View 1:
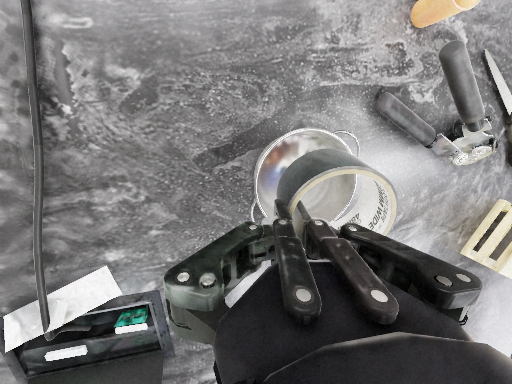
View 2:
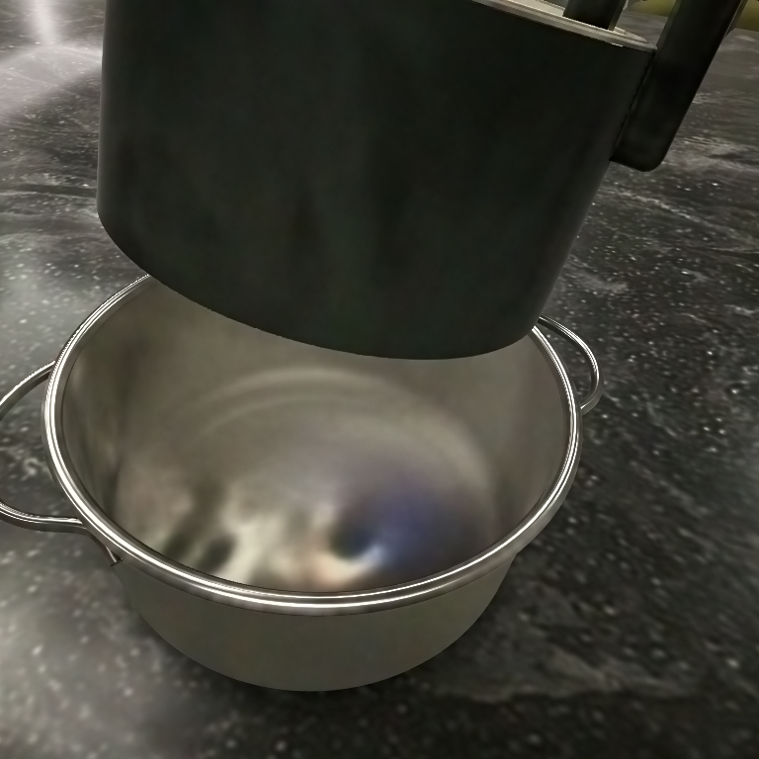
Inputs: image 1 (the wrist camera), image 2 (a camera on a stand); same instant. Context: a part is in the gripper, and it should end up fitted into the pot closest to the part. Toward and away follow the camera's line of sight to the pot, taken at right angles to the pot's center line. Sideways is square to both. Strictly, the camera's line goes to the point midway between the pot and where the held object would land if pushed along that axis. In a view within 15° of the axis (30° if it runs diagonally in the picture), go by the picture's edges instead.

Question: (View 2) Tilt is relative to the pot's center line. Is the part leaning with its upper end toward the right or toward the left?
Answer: Its upper end is leaning toward the right.
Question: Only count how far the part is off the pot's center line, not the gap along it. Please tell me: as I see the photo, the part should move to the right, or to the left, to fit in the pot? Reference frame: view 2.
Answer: To the left
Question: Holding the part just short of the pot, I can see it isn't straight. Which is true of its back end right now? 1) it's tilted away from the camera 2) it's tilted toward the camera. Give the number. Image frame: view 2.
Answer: 1
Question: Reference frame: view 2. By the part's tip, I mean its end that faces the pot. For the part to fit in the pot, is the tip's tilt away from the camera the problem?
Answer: No
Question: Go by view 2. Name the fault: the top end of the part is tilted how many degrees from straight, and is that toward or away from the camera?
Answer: 7.3 degrees away from the camera
